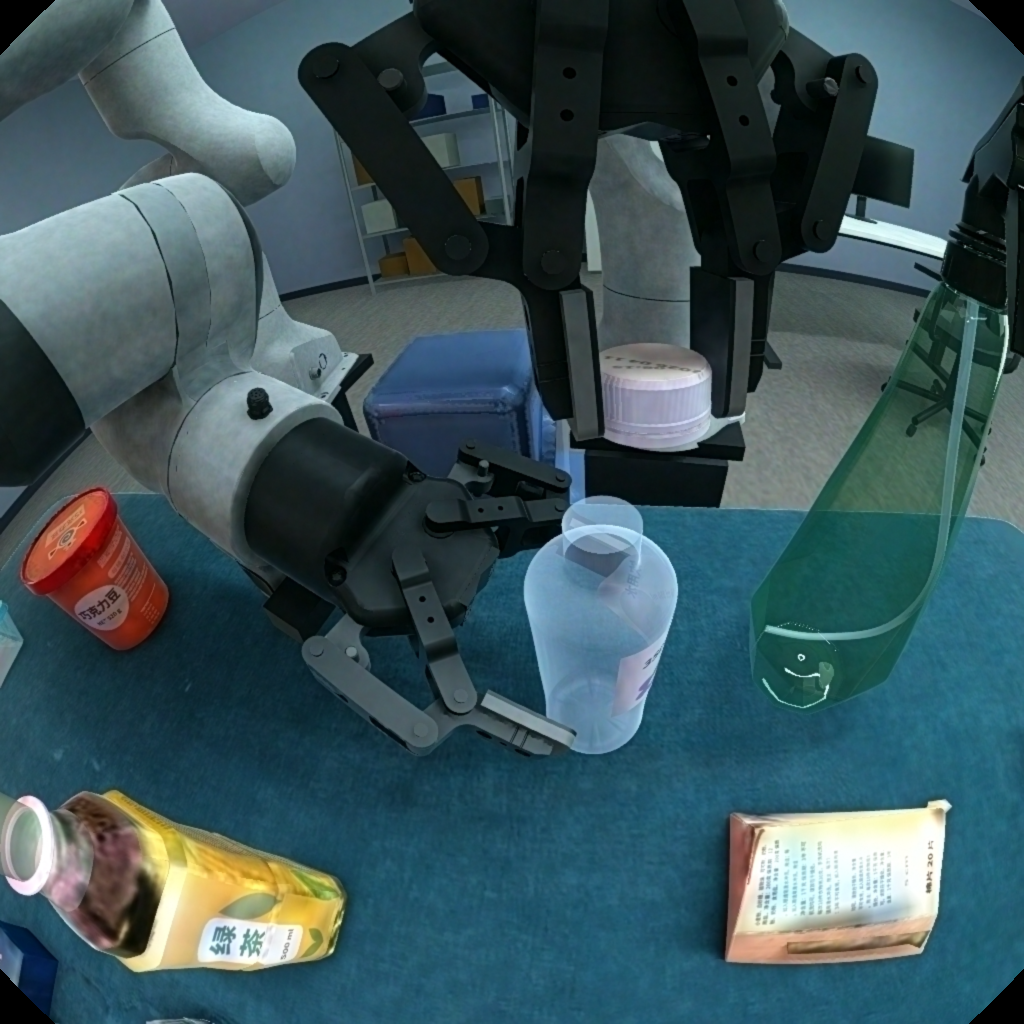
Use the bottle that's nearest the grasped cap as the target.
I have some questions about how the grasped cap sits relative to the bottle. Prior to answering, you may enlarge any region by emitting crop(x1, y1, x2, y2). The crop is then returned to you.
crop(480, 280, 810, 610)
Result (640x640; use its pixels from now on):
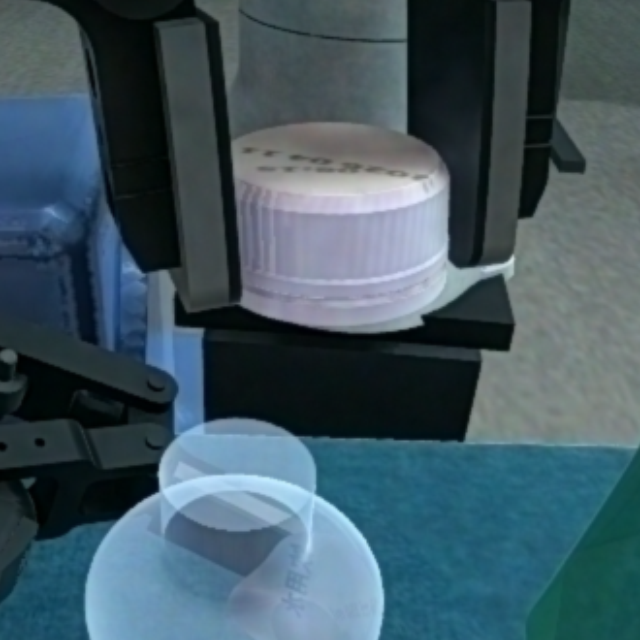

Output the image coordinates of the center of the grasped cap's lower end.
(330, 269)

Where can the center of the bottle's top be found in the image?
(237, 471)

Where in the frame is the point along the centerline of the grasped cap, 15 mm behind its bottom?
(328, 169)

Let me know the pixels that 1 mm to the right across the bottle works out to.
6.3

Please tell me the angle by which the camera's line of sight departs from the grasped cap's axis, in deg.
64 degrees

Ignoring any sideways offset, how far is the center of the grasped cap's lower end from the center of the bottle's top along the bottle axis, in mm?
32.9 mm

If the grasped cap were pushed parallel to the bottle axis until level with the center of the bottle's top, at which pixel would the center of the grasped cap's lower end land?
(316, 440)

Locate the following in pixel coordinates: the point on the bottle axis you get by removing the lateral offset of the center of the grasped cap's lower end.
(239, 297)

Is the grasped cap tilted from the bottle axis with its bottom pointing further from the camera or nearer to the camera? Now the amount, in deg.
nearer, 6 degrees

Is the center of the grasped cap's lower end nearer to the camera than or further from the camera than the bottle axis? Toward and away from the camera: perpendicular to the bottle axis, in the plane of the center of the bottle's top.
further

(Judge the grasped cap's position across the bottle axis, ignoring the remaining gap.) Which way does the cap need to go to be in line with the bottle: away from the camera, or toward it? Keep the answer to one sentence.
It needs to go toward the camera.

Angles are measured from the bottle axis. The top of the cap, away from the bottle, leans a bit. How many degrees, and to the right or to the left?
3° to the left

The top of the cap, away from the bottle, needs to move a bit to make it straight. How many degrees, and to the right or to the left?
3° to the right
